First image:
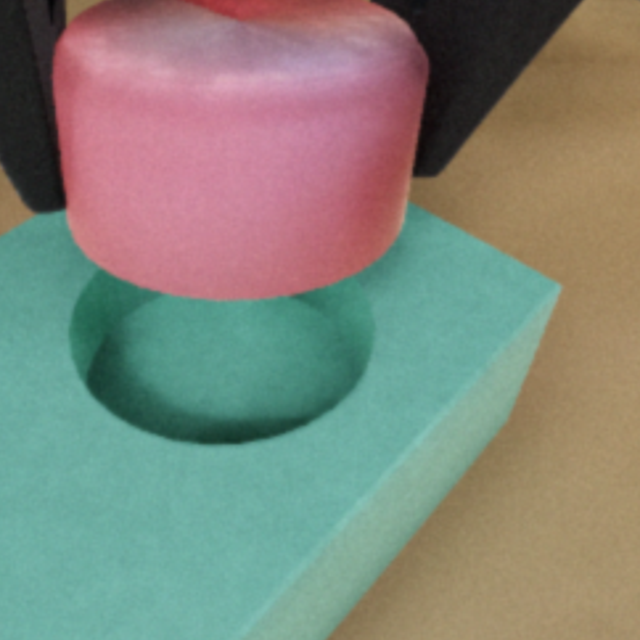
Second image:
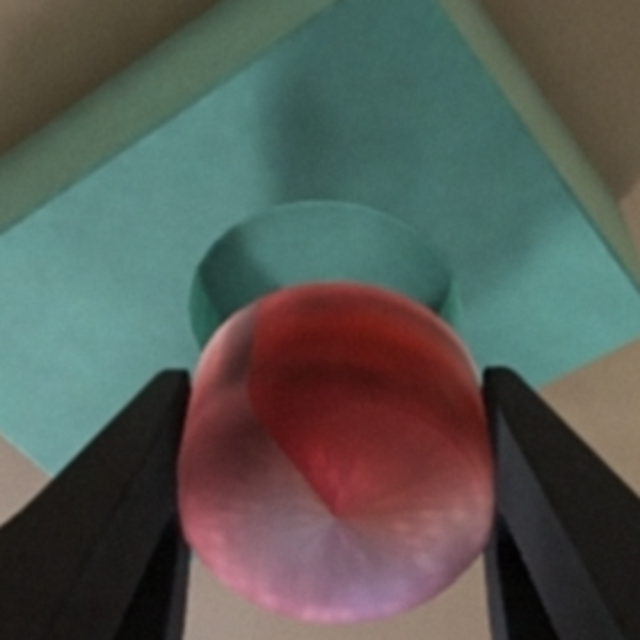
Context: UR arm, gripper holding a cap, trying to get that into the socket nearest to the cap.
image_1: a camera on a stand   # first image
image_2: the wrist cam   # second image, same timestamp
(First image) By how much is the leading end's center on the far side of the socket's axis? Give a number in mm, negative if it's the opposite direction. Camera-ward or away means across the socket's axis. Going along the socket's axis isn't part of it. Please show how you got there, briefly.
The first image: leading end at (235, 193), socket at (220, 317)
The second image: leading end at (337, 405), socket at (324, 316)
Let g be the gap along the axis, d the offset away from the first image's camera, and s the offset to the right in the first image
s ≈ 1.6 mm
In the first image it looks 11.7 mm out along the axis: 0.72 g + 0.7 d - 0.01 s = 11.7
In the second image it looks 9.7 mm out along the axis: 0.62 g - 0.78 d + 0.09 s = 9.7
Solving: g = 15.9 mm, d = 0.4 mm
=> 0.4
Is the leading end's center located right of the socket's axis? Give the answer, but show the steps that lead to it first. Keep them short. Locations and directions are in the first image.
Leading end at (235, 193), socket at (220, 317)
Gap along the axis ≈ 16.0 mm
Pushed straight in, it lands at (235, 314)
Its miss has a component of 14.8 px right
Scale that way ≈ 9.07 px/mm
Offset = 14.8 / 9.07 = 1.6 mm
=> Yes
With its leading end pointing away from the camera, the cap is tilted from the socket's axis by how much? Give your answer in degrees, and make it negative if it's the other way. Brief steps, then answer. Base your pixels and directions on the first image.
Leading end at (235, 193)
10 mm back along its center line: (237, 96)
If it were straight, that would be at (237, 99)
The difference has a component of 3.4 px farther from the camera
At about 5.14 px/mm, that's 3.4 / 5.14 = 0.7 mm
Its back end leans asin(0.7 / 10) = 4° that way, so its leading end points closer to the camera
=> -4
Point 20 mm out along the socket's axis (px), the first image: (217, 160)
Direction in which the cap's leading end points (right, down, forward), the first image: [-0.18, 0.69, 0.70]
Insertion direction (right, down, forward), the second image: [0.01, -0.52, 0.85]
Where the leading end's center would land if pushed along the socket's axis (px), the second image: (338, 315)
